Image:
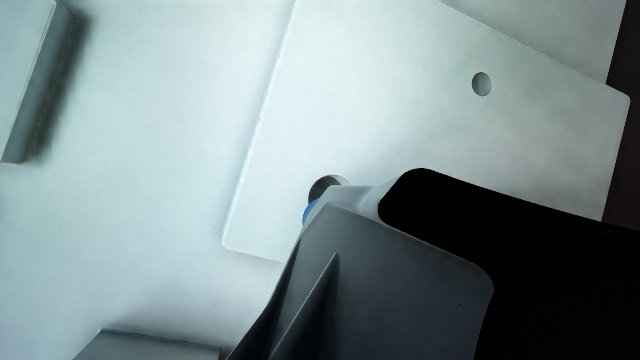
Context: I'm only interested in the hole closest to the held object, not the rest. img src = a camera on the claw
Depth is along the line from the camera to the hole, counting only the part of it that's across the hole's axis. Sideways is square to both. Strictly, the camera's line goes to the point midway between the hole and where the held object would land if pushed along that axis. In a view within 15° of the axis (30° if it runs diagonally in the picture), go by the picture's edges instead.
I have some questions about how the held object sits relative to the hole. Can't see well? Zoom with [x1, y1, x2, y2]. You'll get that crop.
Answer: [260, 170, 410, 320]
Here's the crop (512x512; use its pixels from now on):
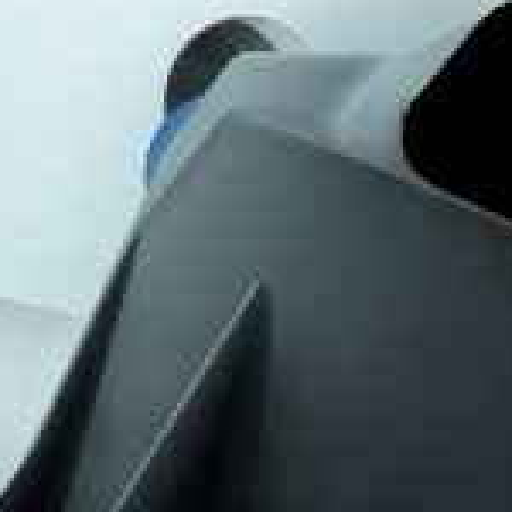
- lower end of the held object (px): (222, 172)
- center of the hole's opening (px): (248, 101)
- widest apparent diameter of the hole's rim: 170 px
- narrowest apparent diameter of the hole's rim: 162 px
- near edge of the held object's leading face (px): (150, 139)
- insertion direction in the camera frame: [-0.22, -0.01, 0.98]
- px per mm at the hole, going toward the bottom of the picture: 10.1
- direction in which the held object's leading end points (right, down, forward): [-0.25, 0.05, 0.97]
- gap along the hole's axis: 1.2 mm
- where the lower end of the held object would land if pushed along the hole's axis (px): (219, 170)

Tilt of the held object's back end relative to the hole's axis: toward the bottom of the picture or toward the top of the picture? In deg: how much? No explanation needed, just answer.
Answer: up, 4.0 degrees
